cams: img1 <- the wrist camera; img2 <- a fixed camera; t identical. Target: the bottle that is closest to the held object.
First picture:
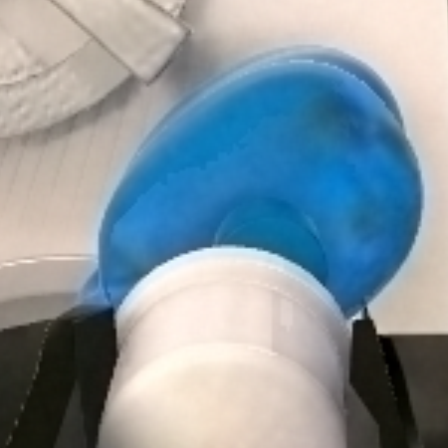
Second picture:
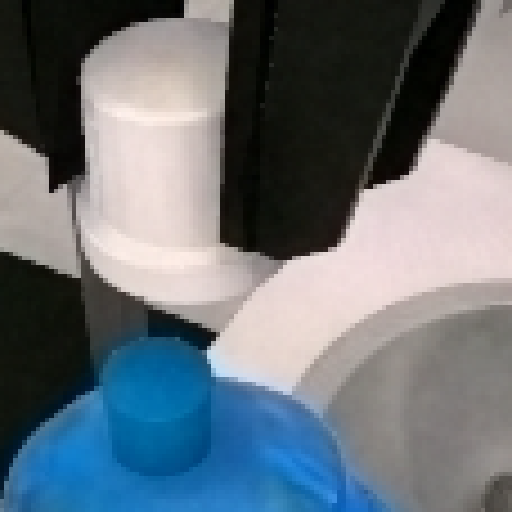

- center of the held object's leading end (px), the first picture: (229, 365)
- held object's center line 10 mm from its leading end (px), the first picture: (226, 401)
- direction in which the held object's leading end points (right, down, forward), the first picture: [0.08, -0.06, 0.99]
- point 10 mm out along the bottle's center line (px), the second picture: (153, 322)
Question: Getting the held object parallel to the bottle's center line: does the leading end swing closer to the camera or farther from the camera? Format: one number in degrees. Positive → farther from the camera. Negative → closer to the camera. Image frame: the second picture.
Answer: -2
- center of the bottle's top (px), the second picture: (156, 375)
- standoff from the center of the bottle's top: 25.6 mm
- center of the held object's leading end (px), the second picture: (189, 230)
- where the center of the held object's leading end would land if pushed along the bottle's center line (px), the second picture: (195, 377)
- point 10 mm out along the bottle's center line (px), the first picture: (270, 297)
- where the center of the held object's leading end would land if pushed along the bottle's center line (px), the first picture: (234, 292)
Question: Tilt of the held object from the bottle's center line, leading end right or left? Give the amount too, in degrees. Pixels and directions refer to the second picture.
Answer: 1° right
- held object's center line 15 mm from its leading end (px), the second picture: (181, 127)
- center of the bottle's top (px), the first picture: (269, 274)
